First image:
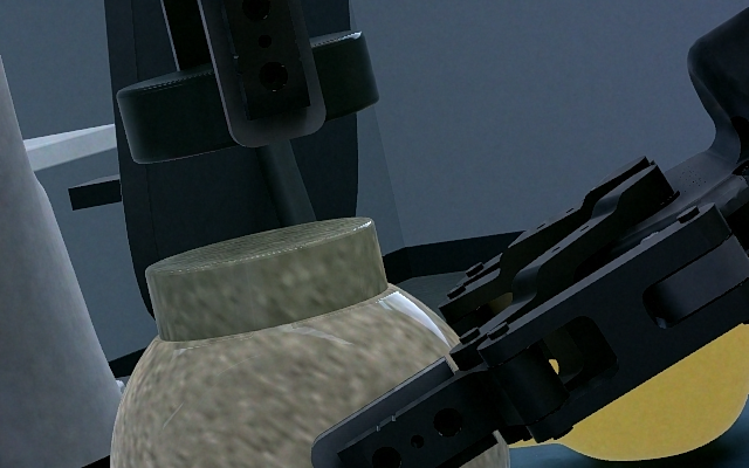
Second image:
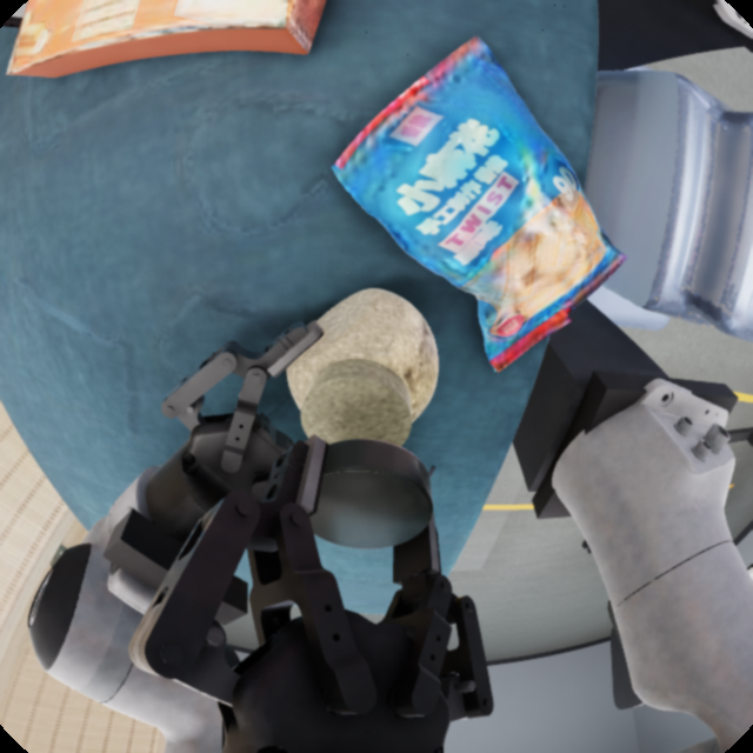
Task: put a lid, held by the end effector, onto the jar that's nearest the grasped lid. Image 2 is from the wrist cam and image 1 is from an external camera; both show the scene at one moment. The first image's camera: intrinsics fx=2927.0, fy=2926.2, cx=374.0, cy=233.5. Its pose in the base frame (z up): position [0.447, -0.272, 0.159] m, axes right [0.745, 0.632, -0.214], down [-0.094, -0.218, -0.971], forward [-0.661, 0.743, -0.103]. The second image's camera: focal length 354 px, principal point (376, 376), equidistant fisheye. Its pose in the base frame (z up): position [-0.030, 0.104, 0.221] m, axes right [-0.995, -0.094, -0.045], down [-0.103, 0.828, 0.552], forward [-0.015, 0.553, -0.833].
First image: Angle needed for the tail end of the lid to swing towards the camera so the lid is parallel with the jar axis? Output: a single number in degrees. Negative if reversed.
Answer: 0
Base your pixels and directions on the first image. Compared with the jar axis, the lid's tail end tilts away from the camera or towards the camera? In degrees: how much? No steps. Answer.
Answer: 0 deg
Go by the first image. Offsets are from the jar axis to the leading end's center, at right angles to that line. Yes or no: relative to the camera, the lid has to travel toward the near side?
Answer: Yes
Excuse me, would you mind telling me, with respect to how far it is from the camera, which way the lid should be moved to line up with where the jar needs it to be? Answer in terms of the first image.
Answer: Nearer the camera
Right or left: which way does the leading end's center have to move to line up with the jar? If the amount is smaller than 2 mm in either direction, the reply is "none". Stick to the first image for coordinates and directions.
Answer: Left
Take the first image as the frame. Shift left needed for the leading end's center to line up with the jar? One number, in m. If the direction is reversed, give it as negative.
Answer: 0.005
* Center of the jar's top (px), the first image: (258, 243)
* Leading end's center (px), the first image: (257, 132)
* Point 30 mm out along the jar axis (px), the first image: (230, 117)
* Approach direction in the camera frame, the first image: [0.21, 0.97, 0.10]
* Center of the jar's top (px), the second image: (355, 424)
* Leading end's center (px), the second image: (364, 485)
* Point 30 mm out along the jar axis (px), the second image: (348, 470)
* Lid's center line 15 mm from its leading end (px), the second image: (363, 510)
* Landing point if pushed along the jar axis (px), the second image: (368, 448)
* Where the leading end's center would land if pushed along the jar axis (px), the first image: (279, 231)
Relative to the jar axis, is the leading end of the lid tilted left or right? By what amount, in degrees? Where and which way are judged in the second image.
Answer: Left, 1 deg
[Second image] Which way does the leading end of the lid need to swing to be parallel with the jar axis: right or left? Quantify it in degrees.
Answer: Right, 1 deg
